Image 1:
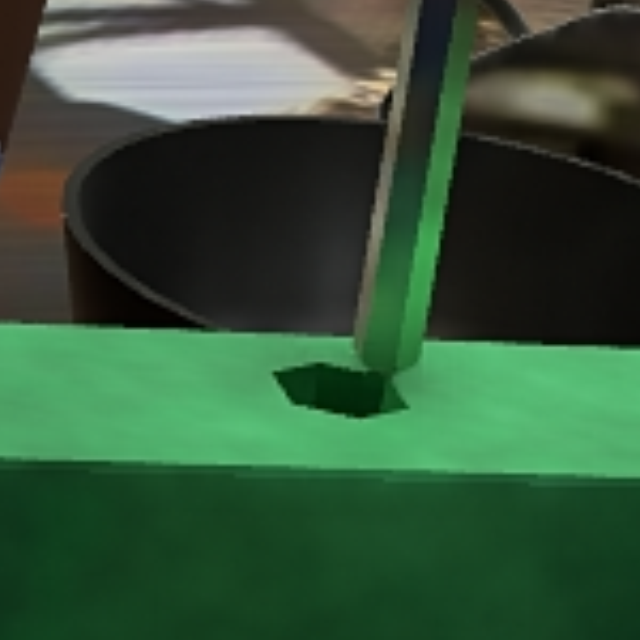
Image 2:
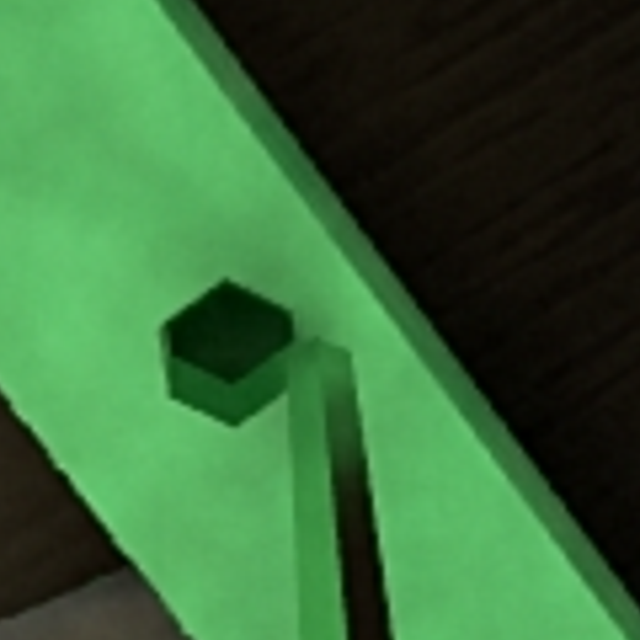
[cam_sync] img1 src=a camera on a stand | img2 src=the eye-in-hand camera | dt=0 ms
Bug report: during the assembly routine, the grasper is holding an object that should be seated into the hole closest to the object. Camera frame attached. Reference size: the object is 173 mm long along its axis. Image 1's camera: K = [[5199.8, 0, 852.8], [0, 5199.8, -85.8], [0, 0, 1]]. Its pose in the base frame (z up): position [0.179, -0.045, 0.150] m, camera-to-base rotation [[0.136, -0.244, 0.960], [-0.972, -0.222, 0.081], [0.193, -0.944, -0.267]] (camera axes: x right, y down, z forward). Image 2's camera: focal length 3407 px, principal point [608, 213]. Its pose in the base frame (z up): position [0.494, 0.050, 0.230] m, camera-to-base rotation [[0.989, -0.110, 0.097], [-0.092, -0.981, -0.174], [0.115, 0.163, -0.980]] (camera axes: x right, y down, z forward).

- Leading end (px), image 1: [383, 365]
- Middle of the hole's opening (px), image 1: [340, 390]
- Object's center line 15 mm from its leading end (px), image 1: [415, 148]
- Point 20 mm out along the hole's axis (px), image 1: [392, 101]
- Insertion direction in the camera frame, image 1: [-0.19, 0.94, 0.27]
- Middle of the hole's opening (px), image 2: [229, 354]
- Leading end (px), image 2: [319, 371]
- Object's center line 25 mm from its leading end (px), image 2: [346, 449]
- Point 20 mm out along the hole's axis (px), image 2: [231, 427]
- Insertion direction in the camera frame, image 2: [-0.11, -0.16, 0.98]
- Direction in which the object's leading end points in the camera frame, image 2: [-0.14, -0.12, 0.98]
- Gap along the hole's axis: 0 mm
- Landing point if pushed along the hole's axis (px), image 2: [319, 370]
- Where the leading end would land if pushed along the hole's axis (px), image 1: [383, 369]
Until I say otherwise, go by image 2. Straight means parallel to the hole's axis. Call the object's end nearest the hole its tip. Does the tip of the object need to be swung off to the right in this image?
Yes.
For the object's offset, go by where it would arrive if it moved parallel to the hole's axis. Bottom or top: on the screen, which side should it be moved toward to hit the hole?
top
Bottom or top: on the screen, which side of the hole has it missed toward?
bottom
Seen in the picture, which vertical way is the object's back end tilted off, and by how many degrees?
Up, 2.4°
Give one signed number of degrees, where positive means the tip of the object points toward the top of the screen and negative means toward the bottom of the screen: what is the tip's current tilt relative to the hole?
-2.4
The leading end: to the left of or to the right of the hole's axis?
Right
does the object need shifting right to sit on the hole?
no
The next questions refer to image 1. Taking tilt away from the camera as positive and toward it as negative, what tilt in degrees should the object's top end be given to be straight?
-2.1°
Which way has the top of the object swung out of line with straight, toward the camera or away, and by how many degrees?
Away from the camera, 2.1°
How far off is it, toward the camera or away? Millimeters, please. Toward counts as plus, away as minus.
-5 mm
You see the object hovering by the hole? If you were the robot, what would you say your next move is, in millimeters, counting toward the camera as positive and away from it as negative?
+5 mm
